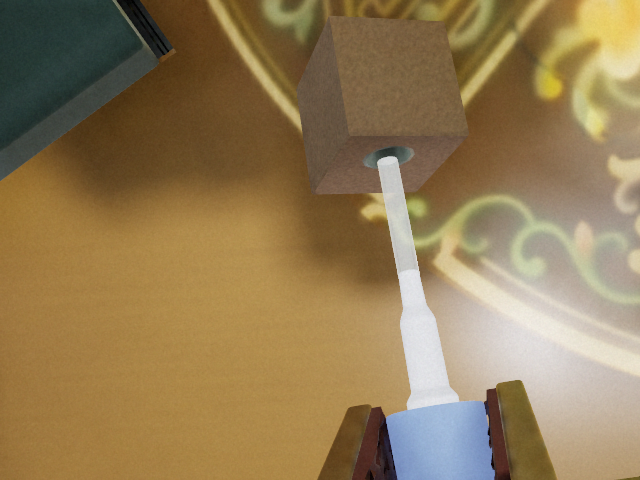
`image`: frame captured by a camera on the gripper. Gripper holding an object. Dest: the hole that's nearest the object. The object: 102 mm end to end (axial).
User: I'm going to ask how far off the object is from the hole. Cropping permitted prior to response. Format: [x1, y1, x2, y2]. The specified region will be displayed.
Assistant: [280, 110, 460, 290]
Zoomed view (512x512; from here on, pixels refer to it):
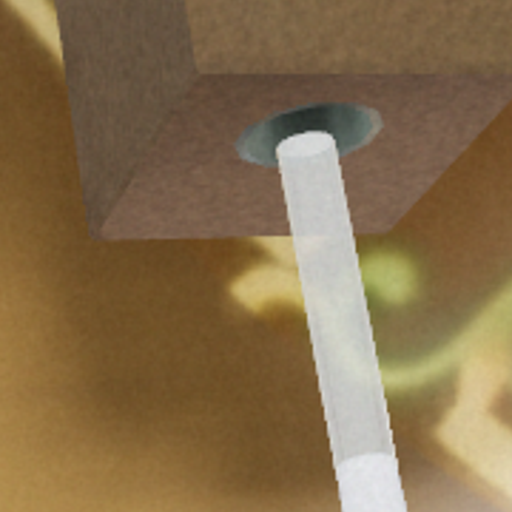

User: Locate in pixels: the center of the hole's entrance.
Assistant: (308, 135)

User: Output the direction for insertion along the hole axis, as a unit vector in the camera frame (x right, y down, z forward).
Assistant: [-0.14, -0.94, 0.32]

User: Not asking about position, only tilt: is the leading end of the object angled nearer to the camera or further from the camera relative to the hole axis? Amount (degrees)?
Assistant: 0°

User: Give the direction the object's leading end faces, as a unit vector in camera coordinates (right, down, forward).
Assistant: [-0.14, -0.94, 0.31]

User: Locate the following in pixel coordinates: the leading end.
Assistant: (305, 144)

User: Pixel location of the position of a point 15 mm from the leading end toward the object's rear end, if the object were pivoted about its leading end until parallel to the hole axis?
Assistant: (336, 316)

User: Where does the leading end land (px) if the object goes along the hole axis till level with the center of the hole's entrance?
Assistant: (299, 113)

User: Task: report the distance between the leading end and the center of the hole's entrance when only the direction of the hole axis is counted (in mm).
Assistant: 2.9

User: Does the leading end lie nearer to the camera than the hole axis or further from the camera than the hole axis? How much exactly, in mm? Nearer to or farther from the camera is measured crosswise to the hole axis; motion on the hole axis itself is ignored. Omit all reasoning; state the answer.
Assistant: 4.7 mm nearer

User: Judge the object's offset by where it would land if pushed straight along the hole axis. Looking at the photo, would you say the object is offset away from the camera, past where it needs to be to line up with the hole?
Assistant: No

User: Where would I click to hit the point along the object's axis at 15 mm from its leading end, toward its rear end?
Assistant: (337, 316)

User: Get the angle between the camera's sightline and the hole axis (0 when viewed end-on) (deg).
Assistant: 66

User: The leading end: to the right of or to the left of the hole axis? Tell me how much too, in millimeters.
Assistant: 0.4 mm left

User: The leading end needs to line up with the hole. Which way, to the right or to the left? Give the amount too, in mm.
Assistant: 0.4 mm right

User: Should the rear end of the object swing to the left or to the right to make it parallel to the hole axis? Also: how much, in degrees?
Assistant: 0°

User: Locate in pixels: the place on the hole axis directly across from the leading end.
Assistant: (314, 166)

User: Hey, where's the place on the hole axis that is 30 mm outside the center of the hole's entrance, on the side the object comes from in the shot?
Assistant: (371, 476)

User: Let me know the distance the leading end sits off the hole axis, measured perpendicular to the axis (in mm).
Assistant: 4.7
